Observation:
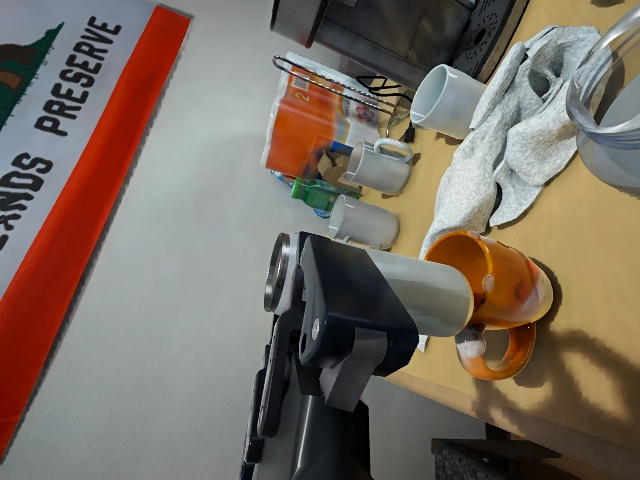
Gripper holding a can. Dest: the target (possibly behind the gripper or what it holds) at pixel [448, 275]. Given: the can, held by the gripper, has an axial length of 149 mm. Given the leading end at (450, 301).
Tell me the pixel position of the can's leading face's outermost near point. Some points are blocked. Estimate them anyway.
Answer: (475, 308)

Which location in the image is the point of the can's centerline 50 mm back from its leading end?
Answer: (399, 292)

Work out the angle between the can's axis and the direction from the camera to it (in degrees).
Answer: 46 degrees

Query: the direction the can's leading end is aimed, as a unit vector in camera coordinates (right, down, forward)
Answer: [0.94, 0.20, 0.28]

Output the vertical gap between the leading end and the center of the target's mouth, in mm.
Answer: 11.1 mm

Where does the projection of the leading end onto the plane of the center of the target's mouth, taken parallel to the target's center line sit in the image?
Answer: (461, 303)

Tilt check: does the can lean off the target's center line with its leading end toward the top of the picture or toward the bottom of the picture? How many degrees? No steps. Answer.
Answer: up, 1 degree

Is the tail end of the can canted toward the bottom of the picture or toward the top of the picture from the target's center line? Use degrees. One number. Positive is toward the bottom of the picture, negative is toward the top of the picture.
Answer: 1

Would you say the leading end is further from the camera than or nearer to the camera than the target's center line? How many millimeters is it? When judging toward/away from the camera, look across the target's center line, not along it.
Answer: nearer, 19.4 mm

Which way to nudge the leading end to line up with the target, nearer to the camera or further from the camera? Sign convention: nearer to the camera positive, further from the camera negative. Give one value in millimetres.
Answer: -19.4

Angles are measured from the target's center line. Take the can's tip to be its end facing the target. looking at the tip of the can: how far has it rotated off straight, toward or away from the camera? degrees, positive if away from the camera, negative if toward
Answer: +2°

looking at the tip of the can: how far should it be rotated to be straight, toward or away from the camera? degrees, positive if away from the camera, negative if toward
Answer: -2°

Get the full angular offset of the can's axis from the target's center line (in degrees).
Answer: 2 degrees
